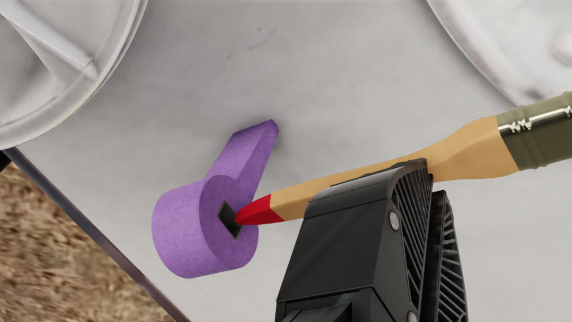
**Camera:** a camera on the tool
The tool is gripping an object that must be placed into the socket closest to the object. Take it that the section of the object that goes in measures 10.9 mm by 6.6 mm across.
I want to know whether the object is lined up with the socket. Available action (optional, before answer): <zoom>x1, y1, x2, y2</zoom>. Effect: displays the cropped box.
<zoom>180, 160, 290, 270</zoom>
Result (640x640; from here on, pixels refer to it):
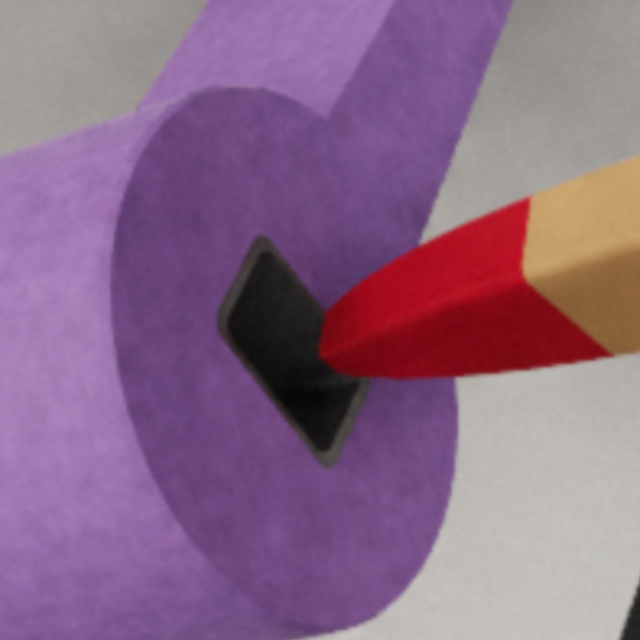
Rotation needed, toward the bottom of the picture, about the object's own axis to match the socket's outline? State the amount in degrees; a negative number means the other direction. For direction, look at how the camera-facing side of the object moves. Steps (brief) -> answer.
Across its leading end, its midline runs from x=329, y=370 to x=339, y=314
Matched to the socket, that would run from x=324, y=364 to x=345, y=320
So it's rolled about 17° toward the bottom of the picture
Final answer: -17
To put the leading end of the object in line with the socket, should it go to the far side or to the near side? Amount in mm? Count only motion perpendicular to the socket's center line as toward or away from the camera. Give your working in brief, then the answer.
Leading end at x=334, y=342, socket at x=295, y=351
Gap along the axis ≈ 0.2 mm
Pushed straight in, it lands at x=331, y=343
Its miss has a component of 37.5 px to the far side
Scale that way ≈ 8.86 px/mm
Offset = 37.5 / 8.86 = 4.2 mm
Final answer: Near side, 4.2 mm
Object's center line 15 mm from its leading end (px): x=514, y=293
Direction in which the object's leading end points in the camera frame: [-0.83, 0.27, 0.49]
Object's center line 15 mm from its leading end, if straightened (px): x=514, y=293
